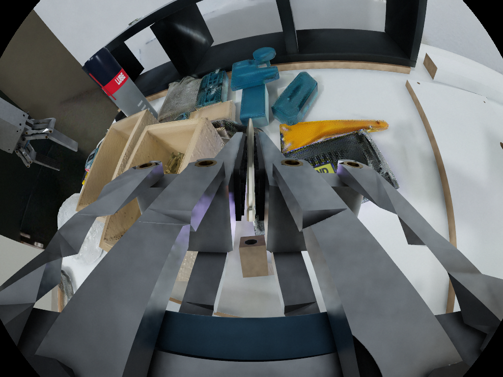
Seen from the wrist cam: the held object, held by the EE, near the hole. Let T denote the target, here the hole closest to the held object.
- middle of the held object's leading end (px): (250, 220)
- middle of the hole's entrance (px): (250, 241)
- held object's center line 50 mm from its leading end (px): (250, 151)
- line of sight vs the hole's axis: 66°

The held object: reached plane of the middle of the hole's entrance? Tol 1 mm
no
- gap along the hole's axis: 18 mm
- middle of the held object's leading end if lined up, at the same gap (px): (248, 219)
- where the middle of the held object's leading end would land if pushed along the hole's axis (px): (253, 242)
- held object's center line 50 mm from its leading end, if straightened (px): (243, 151)

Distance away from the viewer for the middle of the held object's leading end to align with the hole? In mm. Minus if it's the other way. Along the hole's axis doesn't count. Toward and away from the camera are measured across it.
2

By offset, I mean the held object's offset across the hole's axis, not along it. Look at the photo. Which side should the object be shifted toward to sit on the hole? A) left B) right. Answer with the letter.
A

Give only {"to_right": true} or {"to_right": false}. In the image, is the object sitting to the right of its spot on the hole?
{"to_right": true}
